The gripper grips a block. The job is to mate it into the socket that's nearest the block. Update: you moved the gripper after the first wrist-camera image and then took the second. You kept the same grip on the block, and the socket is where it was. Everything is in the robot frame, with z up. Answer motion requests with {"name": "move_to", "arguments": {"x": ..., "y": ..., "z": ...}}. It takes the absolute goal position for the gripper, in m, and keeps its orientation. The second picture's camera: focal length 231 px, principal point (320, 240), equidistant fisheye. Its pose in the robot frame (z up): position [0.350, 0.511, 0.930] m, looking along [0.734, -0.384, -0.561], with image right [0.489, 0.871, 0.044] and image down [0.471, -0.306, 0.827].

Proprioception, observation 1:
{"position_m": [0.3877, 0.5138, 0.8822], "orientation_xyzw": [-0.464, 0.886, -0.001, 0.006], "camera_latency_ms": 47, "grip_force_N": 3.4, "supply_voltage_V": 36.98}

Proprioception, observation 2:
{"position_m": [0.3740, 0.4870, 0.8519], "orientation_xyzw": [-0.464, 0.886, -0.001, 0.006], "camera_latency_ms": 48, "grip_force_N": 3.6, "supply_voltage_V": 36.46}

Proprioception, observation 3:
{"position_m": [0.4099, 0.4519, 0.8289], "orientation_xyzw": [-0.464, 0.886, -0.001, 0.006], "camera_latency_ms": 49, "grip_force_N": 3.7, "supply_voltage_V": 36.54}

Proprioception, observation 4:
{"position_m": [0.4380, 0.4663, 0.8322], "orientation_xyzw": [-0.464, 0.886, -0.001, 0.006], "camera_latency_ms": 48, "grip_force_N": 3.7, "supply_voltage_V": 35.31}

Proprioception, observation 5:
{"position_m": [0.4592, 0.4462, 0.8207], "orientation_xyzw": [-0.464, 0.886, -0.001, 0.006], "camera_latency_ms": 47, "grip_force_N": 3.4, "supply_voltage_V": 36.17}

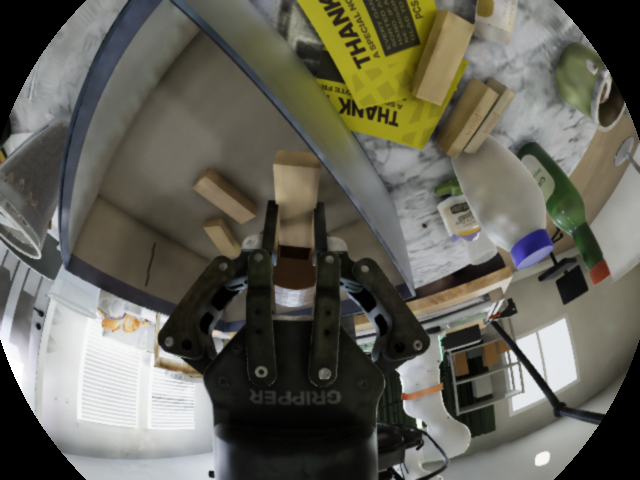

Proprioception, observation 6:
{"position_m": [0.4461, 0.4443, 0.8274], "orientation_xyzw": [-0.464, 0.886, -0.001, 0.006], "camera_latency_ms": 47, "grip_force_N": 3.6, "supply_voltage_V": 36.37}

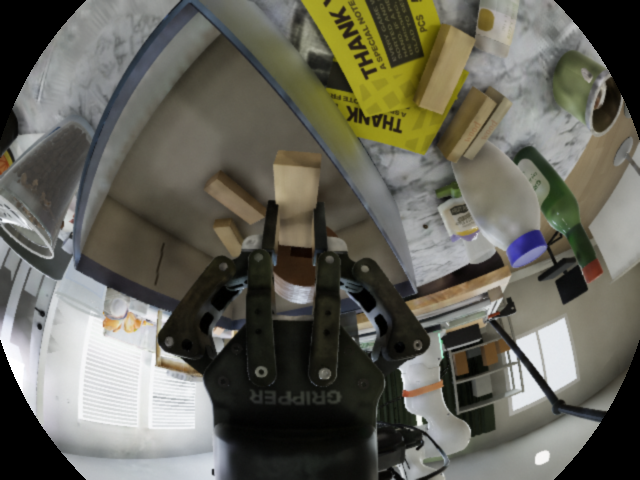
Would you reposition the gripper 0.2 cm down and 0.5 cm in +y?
{"name": "move_to", "arguments": {"x": 0.4461, "y": 0.4493, "z": 0.8254}}

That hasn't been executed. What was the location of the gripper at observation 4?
[0.4380, 0.4663, 0.8322]
